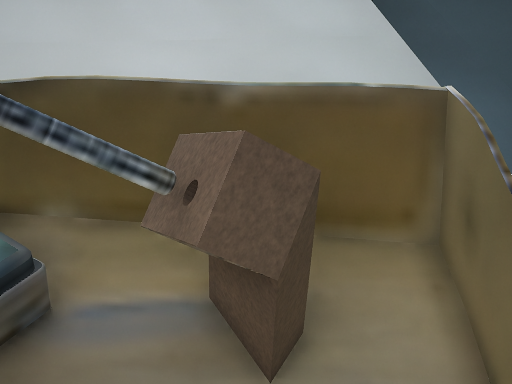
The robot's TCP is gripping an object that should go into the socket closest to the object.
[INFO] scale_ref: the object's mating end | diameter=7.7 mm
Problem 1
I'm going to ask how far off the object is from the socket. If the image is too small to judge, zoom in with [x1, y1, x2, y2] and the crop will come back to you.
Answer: [80, 110, 240, 270]
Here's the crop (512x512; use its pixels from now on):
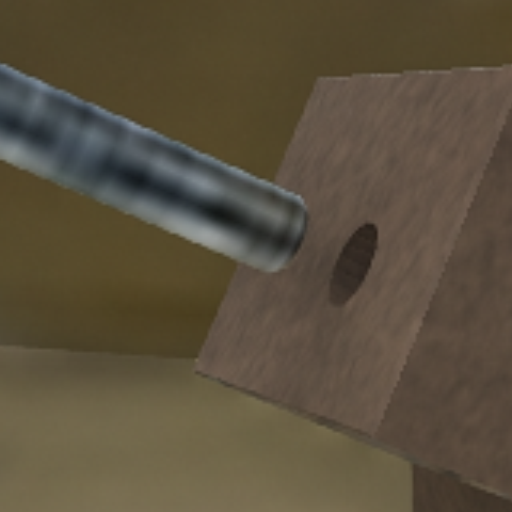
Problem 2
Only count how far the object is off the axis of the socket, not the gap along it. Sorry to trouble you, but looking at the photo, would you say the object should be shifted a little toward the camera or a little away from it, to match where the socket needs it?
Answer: toward
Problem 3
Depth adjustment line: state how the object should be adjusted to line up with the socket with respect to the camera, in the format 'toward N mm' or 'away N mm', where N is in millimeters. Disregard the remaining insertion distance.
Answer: toward 1.7 mm
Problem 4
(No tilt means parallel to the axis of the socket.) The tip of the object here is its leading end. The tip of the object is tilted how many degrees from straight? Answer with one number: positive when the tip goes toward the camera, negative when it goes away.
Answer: +4°
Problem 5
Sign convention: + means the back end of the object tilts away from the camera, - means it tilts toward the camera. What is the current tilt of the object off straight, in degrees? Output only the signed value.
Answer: +4
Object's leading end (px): [293, 239]
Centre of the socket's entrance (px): [352, 264]
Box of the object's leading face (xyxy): [274, 201, 313, 277]
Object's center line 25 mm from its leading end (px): [45, 131]
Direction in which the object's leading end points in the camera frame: [0.84, 0.38, 0.38]
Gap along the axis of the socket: 5.8 mm
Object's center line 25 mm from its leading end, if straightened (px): [50, 128]
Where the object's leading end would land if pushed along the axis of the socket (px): [346, 263]
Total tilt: 4°
